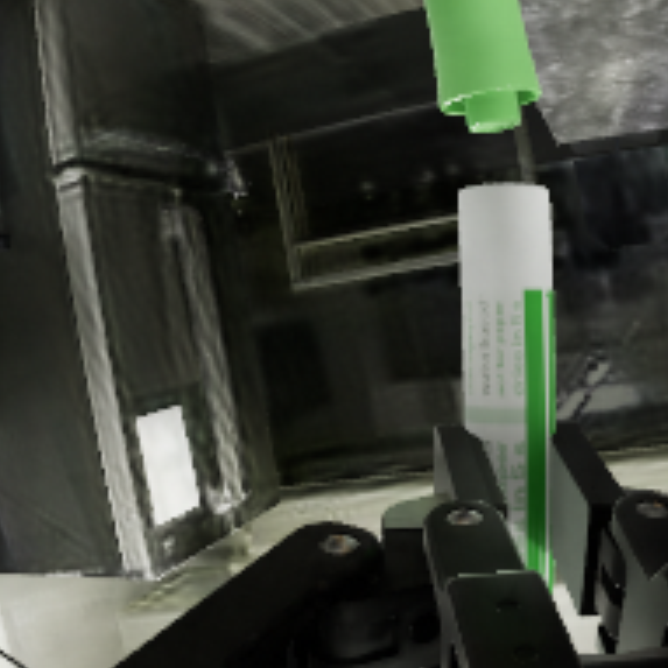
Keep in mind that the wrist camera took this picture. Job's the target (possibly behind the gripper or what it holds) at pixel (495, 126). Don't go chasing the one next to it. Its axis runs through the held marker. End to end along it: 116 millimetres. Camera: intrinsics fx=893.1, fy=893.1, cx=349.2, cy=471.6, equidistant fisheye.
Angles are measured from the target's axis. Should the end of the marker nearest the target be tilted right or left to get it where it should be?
left

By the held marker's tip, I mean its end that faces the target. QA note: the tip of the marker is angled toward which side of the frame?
Right
